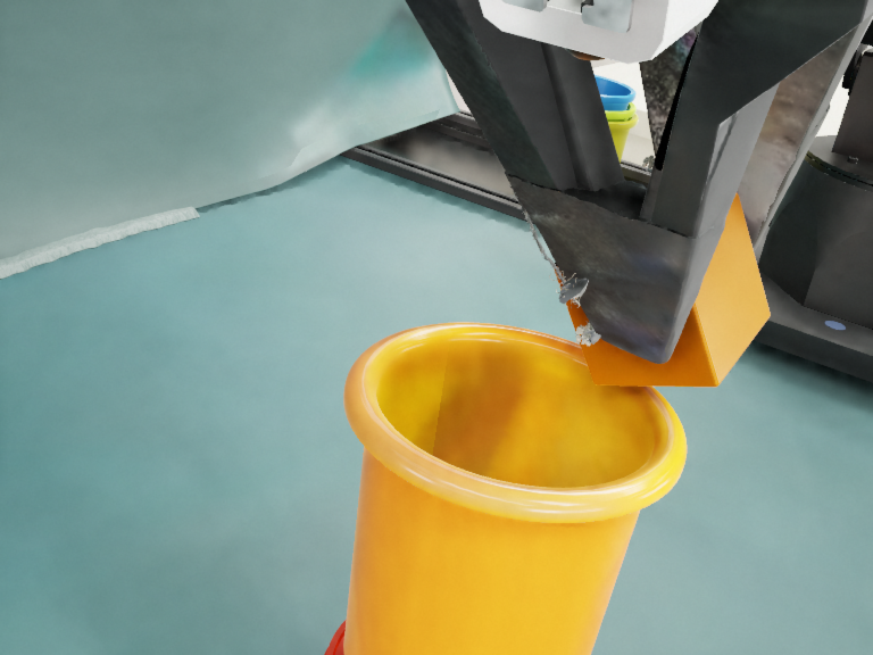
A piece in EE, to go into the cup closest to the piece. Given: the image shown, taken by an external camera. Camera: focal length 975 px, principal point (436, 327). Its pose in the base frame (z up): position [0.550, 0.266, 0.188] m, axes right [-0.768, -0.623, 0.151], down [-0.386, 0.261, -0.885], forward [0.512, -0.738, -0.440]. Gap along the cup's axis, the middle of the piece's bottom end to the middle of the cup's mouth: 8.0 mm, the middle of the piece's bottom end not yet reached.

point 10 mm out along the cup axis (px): (527, 345)
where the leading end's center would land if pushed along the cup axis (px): (671, 389)
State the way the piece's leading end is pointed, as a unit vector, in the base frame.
[-0.43, -0.25, -0.87]
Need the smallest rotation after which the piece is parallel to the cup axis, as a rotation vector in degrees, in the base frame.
[15, -26, 0]
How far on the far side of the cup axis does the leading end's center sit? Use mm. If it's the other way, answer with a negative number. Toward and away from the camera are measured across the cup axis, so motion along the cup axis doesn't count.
17.6
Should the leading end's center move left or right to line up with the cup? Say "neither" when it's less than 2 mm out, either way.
left
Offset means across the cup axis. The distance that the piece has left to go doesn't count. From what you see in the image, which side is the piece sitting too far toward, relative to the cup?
The right
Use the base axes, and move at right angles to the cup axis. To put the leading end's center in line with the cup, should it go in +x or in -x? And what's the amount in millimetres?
+x, 16.8 mm
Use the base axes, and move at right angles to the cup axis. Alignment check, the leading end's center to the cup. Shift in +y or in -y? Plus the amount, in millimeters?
+y, 26.5 mm
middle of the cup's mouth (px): (516, 396)
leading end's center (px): (682, 351)
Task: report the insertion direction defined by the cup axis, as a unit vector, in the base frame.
[0.00, 0.00, -1.00]
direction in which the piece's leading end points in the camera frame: [0.35, 0.87, 0.34]
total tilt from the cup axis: 29.7 degrees
